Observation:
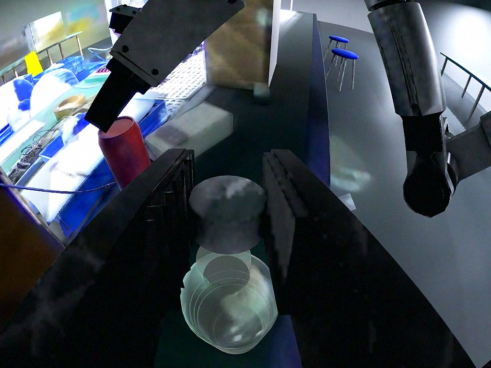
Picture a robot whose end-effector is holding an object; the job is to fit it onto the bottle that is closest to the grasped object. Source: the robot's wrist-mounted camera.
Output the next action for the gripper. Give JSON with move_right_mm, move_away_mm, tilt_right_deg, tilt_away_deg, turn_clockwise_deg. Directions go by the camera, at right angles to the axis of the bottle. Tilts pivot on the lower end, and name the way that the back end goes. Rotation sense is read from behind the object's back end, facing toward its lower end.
{"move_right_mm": -2.9, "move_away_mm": -3.0, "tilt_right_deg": -3, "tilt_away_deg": -13, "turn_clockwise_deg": 0}
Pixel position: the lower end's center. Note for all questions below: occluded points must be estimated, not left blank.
[228, 228]
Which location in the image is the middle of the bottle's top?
[223, 257]
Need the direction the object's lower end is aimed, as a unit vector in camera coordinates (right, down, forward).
[-0.04, 0.83, 0.55]
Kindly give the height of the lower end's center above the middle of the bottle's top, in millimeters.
16.8 mm
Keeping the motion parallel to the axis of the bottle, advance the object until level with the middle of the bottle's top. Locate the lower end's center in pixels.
[229, 250]
